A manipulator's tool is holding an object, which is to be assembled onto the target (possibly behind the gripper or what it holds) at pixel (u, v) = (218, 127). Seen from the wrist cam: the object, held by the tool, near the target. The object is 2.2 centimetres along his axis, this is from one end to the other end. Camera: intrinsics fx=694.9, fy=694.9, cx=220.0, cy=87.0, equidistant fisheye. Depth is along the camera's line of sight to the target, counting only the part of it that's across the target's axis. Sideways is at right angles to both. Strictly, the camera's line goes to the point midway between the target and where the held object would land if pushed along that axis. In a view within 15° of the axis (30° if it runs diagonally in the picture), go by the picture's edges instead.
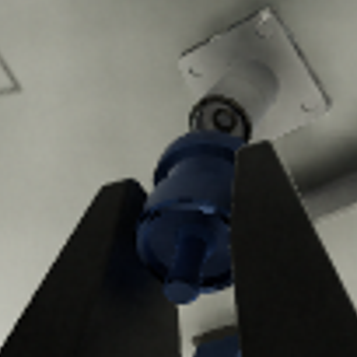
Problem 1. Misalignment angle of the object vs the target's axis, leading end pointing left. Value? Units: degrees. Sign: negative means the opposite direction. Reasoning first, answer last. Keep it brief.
Leading end at [212, 178]
20 mm back along its center line: [184, 278]
If it were straight, that would be at [151, 267]
The difference has a component of 33.4 px right
At about 9.64 px/mm, that's 33.4 / 9.64 = 3.5 mm
Its rear end leans asin(3.5 / 20) = 10° that way, so its leading end points left
So: 10
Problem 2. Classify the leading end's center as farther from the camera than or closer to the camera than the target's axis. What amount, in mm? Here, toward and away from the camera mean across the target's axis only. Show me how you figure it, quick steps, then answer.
Leading end at [212, 178], target at [218, 127]
Gap along the axis ≈ 2.6 mm
Pushed straight on, it lands at [219, 169]
Its miss has a component of 33.6 px farther from the camera
Scale that way ≈ 6.59 px/mm
Offset = 33.6 / 6.59 = 5.1 mm
So: 5.1 mm farther
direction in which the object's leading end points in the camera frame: [0.14, -0.41, 0.90]
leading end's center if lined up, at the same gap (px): [212, 135]
